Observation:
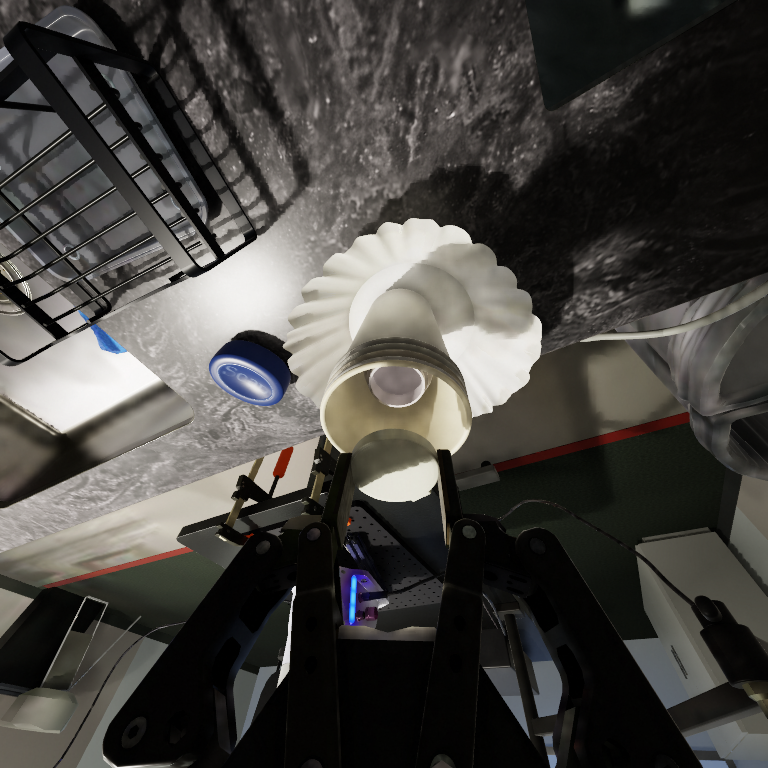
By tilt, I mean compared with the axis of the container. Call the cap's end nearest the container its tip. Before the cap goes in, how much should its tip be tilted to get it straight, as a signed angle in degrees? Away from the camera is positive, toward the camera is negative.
-6°
